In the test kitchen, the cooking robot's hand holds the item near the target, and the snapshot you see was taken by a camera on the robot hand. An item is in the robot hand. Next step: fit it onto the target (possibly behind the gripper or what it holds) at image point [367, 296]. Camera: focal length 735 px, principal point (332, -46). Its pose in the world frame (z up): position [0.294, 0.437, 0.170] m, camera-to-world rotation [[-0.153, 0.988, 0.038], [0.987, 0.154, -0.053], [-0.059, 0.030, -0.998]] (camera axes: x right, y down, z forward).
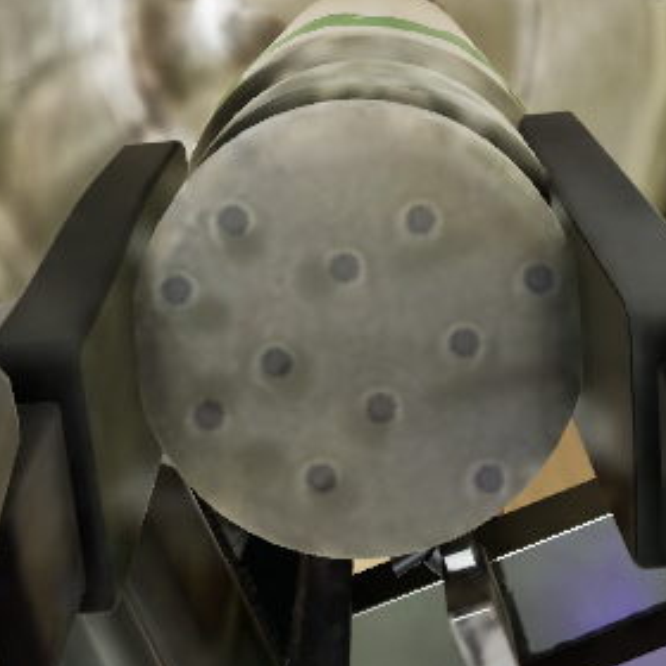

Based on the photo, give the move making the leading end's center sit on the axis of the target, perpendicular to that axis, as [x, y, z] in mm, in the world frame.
[0.0, 0.9, 0.0]
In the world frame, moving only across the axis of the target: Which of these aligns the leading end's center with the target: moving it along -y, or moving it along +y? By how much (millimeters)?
+y, 0.9 mm
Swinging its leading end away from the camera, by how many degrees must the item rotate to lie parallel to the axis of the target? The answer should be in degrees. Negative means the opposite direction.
0
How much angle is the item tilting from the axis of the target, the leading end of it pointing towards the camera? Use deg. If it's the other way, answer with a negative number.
0
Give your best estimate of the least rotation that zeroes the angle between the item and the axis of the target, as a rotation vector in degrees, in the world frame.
[3, 1, 0]
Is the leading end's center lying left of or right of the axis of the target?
left
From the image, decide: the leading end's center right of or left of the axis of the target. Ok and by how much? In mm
left, 0.9 mm
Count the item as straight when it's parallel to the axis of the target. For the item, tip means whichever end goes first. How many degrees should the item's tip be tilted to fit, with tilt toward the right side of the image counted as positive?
3°
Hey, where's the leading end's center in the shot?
(357, 309)
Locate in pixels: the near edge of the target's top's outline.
(375, 79)
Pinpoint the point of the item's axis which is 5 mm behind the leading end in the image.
(359, 340)
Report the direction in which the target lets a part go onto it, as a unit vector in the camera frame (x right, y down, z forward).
[0.06, -0.03, 1.00]
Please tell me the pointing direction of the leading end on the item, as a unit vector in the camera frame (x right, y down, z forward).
[0.00, -0.03, 1.00]
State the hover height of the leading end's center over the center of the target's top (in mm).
2.7 mm
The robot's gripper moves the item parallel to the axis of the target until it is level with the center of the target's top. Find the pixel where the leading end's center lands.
(358, 295)
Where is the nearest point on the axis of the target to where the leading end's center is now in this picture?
(367, 311)
